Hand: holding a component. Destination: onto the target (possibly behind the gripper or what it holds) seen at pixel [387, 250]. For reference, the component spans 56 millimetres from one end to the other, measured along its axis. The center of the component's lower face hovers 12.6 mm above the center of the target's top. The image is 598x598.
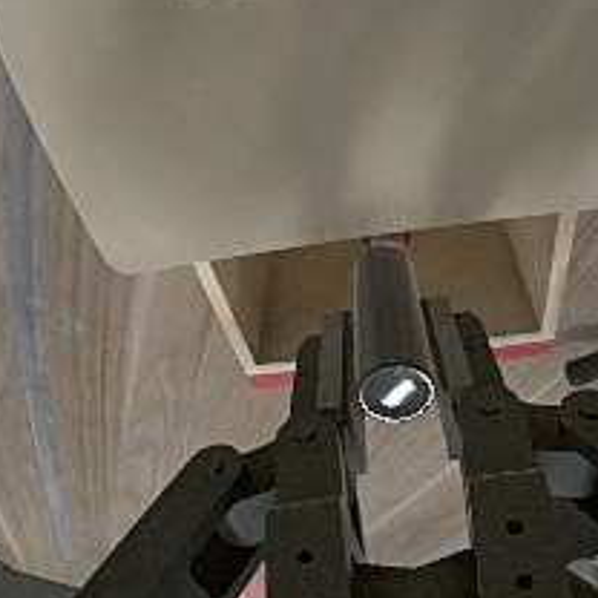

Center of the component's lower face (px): [383, 271]
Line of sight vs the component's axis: 29 deg
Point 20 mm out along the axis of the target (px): [391, 293]
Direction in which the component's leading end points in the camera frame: [-0.07, -0.54, 0.84]
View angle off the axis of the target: 41 deg
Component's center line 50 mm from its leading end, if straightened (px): [394, 409]
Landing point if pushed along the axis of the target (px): [381, 245]

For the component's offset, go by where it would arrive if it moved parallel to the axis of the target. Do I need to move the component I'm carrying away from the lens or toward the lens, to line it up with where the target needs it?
I need to move it away from the lens.

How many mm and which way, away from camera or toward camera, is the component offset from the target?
2.3 mm toward the camera.

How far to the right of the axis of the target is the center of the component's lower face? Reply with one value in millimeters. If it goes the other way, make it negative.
-2.0

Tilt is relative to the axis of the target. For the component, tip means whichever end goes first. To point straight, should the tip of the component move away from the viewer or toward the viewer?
toward

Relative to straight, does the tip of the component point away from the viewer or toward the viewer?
away
